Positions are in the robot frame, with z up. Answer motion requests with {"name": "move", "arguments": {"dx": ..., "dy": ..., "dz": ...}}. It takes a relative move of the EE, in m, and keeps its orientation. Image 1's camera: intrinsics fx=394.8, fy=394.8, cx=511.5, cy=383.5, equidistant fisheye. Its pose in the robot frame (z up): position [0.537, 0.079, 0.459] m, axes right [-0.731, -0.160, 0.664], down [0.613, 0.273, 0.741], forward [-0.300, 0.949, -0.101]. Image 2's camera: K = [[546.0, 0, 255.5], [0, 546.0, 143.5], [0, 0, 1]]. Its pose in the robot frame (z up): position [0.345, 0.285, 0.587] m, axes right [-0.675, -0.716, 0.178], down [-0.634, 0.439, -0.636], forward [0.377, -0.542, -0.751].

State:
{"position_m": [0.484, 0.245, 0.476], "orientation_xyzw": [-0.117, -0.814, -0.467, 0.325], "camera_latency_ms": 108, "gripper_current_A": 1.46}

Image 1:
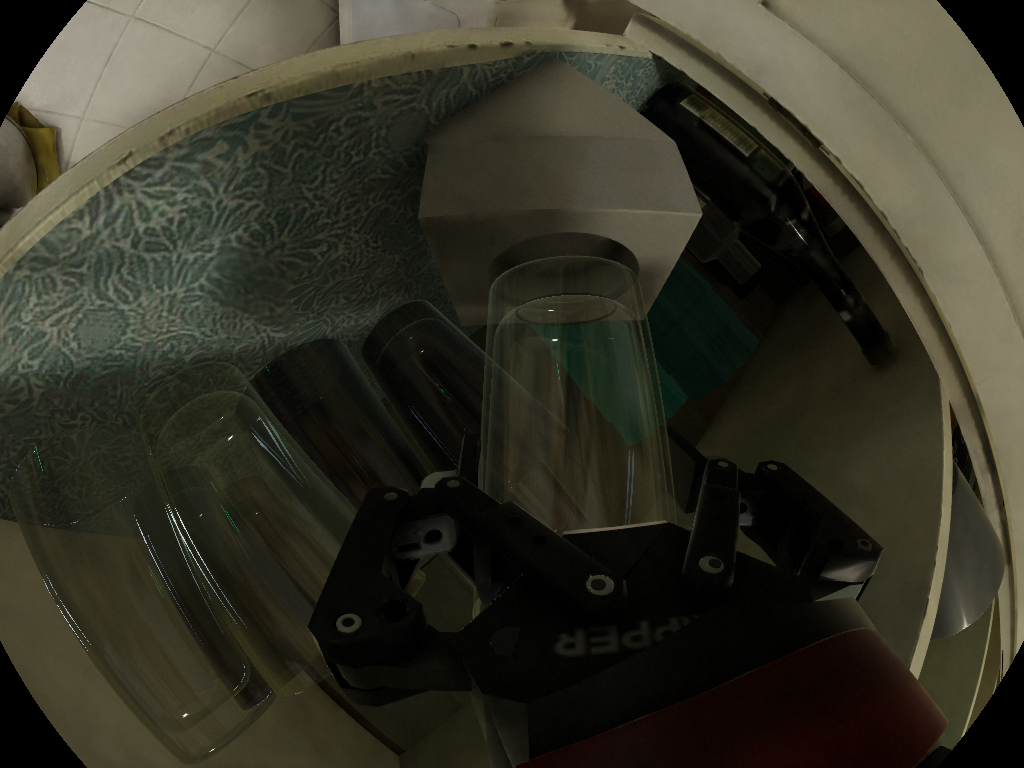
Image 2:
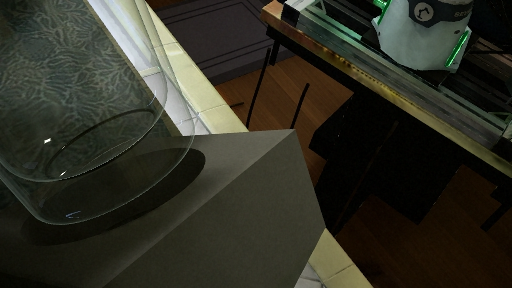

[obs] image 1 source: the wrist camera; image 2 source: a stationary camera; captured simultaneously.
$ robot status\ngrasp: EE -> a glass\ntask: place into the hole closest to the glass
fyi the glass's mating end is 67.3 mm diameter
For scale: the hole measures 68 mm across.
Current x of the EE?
0.484
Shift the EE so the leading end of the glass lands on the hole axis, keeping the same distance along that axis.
{"name": "move", "arguments": {"dx": -0.001, "dy": 0.005, "dz": 0.001}}
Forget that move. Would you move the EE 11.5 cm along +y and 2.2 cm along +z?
{"name": "move", "arguments": {"dx": 0.000, "dy": 0.115, "dz": 0.022}}
